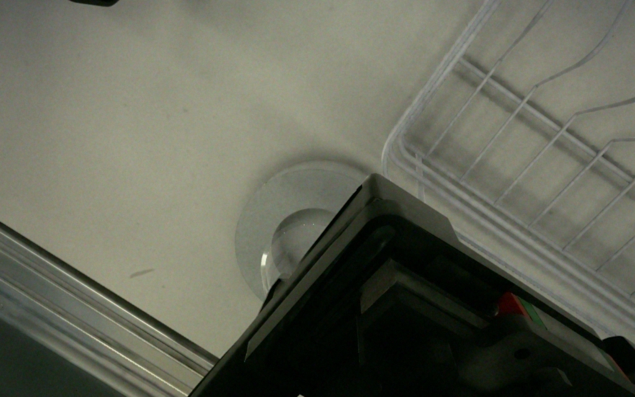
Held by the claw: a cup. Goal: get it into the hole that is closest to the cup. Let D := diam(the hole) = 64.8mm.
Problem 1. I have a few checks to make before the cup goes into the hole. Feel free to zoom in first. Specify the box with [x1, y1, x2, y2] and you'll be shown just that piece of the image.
[240, 170, 430, 360]
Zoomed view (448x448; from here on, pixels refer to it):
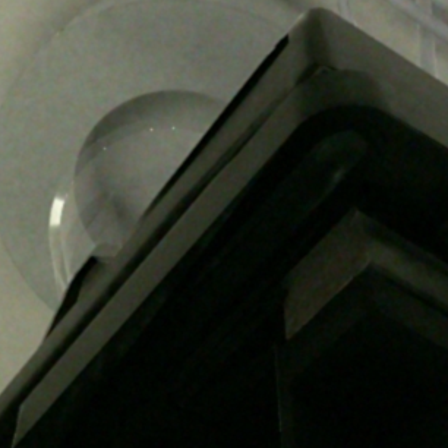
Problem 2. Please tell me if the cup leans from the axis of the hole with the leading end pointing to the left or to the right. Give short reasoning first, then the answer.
Leading end at [166, 228]
10 mm back along its center line: [169, 244]
If it were straight, that would be at [161, 245]
The difference has a component of 8.2 px to the right
At about 3.8 px/mm, that's 8.2 / 3.8 = 2.2 mm
Its tail end leans asin(2.2 / 10) = 13° that way, so its leading end points to the left
=> left
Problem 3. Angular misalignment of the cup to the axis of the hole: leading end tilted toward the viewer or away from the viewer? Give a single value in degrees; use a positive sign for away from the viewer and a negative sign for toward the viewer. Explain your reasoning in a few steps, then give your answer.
Leading end at [166, 228]
10 mm back along its center line: [169, 244]
If it were straight, that would be at [161, 245]
The difference has a component of 2.7 px toward the viewer
At about 3.41 px/mm, that's 2.7 / 3.41 = 0.8 mm
Its tail end leans asin(0.8 / 10) = 5° that way, so its leading end points away from the viewer
=> 5
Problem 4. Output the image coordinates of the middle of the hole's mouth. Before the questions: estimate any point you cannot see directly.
[178, 192]
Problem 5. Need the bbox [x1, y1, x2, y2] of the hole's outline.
[73, 90, 285, 288]
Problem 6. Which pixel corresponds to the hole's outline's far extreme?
[151, 283]
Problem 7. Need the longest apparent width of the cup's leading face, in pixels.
232 px
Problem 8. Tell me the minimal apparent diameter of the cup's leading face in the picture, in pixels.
212 px
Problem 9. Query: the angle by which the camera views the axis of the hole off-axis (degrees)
25°
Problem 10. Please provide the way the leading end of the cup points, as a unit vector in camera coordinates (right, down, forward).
[-0.12, -0.25, 0.96]
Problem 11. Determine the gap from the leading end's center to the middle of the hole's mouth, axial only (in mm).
24.5 mm
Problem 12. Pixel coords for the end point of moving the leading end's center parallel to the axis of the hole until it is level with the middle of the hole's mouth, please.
[177, 192]
